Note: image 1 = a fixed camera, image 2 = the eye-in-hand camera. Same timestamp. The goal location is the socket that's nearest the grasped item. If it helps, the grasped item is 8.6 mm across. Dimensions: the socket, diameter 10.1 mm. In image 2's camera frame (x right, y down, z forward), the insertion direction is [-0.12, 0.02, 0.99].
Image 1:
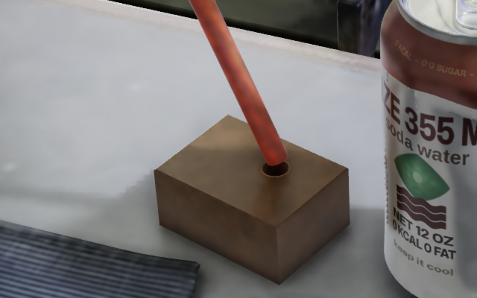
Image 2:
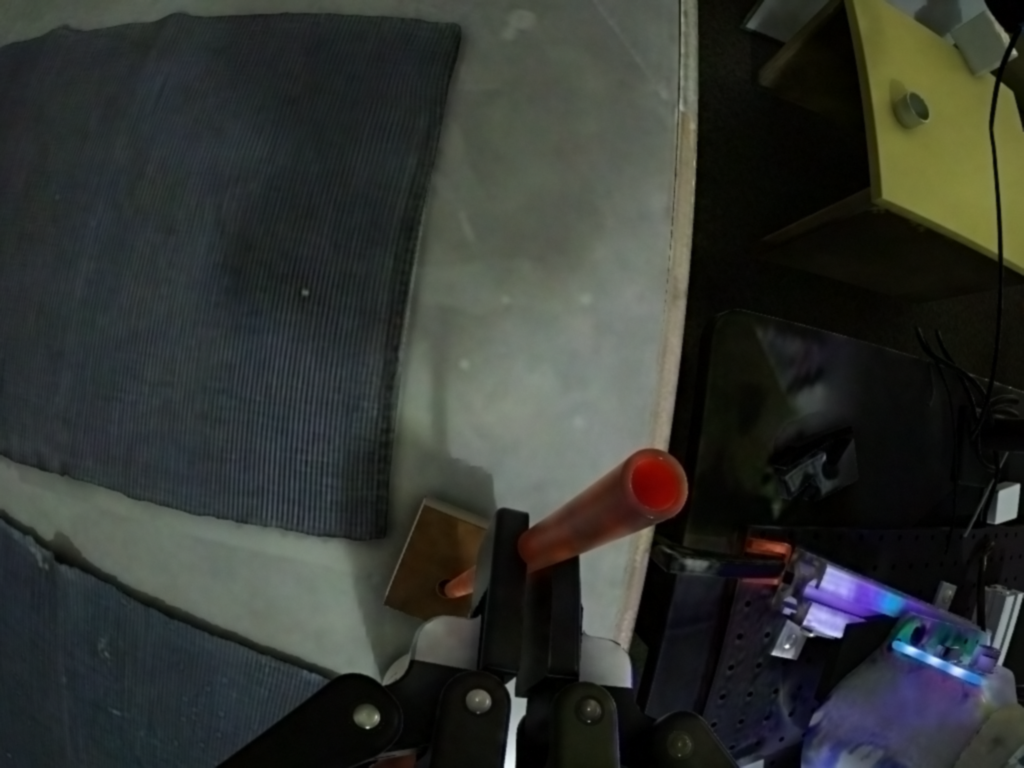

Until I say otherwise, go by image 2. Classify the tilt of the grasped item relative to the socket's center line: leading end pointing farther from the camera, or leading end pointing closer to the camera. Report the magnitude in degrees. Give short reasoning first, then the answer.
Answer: Leading end at (452, 589)
50 mm back along its center line: (464, 584)
If it were straight, that would be at (454, 630)
The difference has a component of 41.7 px closer to the camera
At about 2.11 px/mm, that's 41.7 / 2.11 = 19.8 mm
Its rear end leans asin(19.8 / 50) = 23° that way, so its leading end points farther from the camera
Answer: 23 degrees farther
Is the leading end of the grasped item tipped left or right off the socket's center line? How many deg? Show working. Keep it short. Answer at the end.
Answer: Leading end at (452, 589)
50 mm back along its center line: (464, 584)
If it were straight, that would be at (454, 630)
The difference has a component of 11.3 px right
At about 2.35 px/mm, that's 11.3 / 2.35 = 4.8 mm
Its rear end leans asin(4.8 / 50) = 6° that way, so its leading end points left
Answer: 6 degrees left
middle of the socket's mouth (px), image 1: (275, 167)
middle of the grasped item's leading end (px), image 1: (278, 159)
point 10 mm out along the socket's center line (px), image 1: (274, 147)
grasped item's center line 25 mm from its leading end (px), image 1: (251, 104)
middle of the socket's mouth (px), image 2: (447, 588)
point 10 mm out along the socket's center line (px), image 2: (447, 595)
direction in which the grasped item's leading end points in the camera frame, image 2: [-0.21, 0.42, 0.88]
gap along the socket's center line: 1.7 mm
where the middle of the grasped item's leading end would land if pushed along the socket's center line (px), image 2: (452, 588)
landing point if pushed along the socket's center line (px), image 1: (278, 163)
